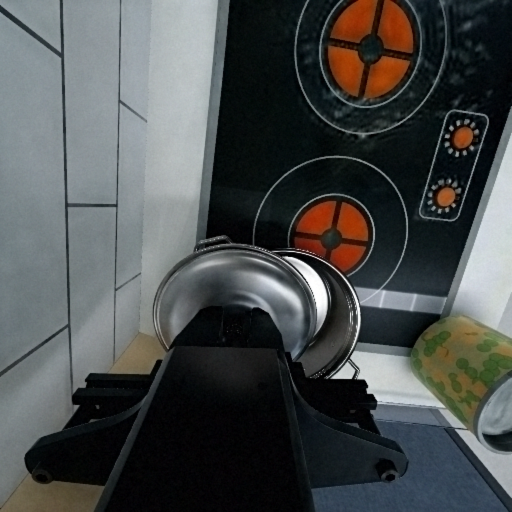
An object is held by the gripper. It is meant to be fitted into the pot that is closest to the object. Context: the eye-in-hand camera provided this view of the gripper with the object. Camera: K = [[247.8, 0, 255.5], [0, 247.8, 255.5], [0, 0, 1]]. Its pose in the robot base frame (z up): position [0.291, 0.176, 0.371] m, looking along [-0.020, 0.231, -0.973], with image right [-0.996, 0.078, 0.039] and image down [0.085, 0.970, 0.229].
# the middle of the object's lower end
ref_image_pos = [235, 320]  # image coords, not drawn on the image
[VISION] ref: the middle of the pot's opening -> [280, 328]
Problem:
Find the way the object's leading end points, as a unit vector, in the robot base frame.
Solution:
[-0.03, -0.11, -0.99]

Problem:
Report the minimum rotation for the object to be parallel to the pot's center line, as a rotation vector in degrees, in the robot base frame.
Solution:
[7, -2, 0]

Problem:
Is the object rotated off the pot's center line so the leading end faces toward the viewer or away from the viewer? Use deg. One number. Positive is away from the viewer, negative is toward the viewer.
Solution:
-6

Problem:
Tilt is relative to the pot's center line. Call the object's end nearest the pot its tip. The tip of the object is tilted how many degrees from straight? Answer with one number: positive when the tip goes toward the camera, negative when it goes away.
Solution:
+6°

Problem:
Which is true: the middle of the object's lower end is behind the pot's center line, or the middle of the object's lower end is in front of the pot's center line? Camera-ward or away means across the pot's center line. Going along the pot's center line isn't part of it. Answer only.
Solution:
in front

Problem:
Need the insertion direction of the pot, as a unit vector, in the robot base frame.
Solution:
[0.00, 0.00, -1.00]

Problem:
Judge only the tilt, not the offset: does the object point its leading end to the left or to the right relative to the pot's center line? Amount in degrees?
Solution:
2 degrees right

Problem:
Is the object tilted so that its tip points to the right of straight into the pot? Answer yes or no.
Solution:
yes

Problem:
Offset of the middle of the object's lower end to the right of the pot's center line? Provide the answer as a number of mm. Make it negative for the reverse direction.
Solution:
-25.7

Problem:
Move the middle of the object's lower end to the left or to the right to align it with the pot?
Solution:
right

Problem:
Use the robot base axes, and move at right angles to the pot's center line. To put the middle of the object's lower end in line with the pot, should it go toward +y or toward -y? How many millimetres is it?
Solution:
12.2 mm +y

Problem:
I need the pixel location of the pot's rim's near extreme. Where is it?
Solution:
[274, 253]

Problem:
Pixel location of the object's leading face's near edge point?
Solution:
[224, 243]

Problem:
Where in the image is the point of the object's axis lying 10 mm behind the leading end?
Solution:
[234, 332]

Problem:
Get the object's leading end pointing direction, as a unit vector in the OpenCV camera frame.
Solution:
[-0.02, -0.34, 0.94]

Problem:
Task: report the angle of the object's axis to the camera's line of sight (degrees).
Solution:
35

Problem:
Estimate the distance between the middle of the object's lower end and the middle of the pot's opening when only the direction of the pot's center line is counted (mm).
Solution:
8.7

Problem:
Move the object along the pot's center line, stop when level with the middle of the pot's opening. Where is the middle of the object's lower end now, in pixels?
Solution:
[236, 313]

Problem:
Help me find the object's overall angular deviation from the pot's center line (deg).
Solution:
7
